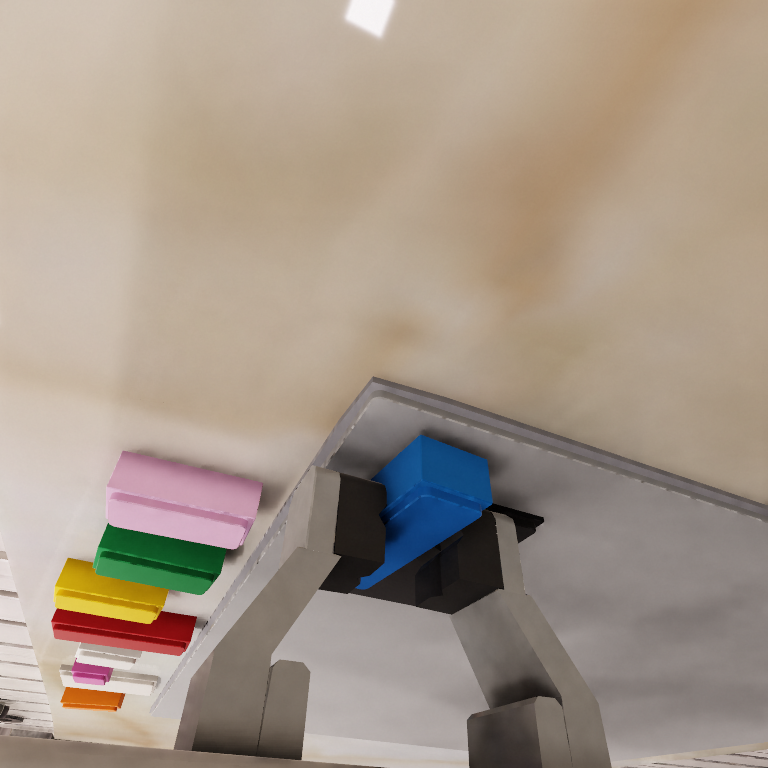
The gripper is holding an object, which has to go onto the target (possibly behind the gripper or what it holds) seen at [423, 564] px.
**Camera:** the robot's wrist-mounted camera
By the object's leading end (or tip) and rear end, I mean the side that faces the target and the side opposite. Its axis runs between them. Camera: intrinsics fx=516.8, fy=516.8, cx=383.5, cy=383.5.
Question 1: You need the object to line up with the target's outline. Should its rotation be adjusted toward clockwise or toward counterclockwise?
It should be adjusted toward counterclockwise.
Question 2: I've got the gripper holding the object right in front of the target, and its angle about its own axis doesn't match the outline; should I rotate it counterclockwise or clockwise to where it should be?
Rotate it 5.7° counterclockwise.
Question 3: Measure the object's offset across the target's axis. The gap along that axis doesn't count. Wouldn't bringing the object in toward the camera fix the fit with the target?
No
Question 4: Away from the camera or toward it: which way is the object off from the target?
toward
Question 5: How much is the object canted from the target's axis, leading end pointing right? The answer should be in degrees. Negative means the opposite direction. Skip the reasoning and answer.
-0.6
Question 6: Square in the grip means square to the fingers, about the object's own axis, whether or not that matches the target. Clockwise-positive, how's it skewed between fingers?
+5.9°
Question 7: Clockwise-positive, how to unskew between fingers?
-5.9°
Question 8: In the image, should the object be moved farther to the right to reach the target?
Yes
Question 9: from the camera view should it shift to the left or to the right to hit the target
to the right
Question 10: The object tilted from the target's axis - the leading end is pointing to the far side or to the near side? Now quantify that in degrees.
0.1 degrees to the far side
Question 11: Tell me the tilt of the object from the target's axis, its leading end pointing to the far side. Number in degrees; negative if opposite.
0.1
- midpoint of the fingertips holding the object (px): [402, 497]
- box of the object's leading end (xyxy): [312, 434, 488, 547]
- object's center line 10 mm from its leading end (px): [389, 543]
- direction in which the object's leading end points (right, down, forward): [0.02, -0.75, 0.67]
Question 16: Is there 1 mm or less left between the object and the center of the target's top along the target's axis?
yes
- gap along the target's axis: 0.3 mm
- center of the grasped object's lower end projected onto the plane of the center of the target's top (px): [390, 499]
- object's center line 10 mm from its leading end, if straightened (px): [389, 543]
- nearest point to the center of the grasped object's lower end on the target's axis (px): [423, 565]
